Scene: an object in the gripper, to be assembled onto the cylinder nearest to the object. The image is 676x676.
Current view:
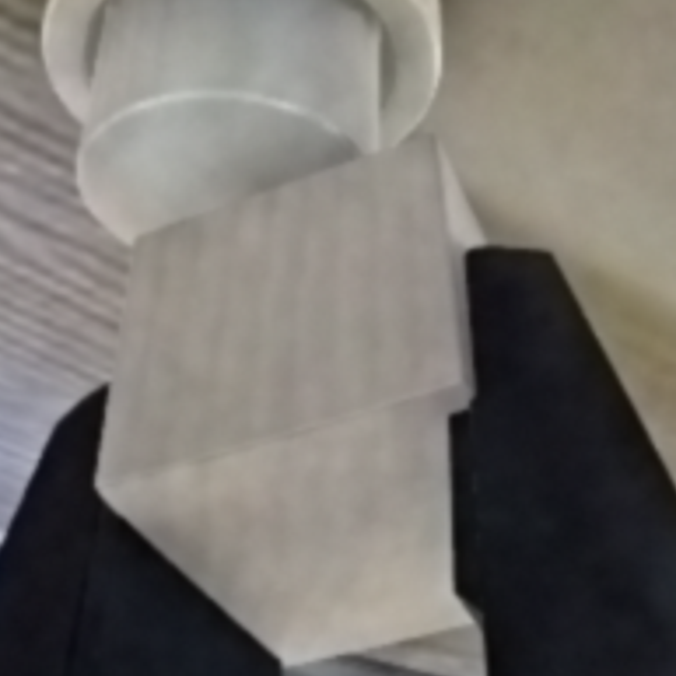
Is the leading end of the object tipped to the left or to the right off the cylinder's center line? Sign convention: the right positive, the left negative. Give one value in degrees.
-1

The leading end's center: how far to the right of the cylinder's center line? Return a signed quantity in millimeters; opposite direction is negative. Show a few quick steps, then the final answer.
Leading end at (343, 297), cylinder at (225, 194)
Gap along the axis ≈ 8.5 mm
Pushed straight on, it lands at (345, 223)
Its miss has a component of 121.7 px to the right
Scale that way ≈ 10.32 px/mm
Offset = 121.7 / 10.32 = 11.8 mm
Final answer: 11.8

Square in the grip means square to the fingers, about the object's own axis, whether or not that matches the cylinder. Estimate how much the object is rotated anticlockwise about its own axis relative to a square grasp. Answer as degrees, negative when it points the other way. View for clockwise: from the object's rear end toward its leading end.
-5

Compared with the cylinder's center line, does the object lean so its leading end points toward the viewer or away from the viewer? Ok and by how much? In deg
Away, 15°

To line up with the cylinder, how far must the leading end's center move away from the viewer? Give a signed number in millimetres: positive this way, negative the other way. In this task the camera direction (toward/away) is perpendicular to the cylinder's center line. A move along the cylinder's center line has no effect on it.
-3.6

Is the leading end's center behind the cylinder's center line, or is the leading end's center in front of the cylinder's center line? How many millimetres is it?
Behind, 3.6 mm

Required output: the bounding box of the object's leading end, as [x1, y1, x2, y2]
[132, 128, 537, 432]

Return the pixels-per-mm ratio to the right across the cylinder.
10.4
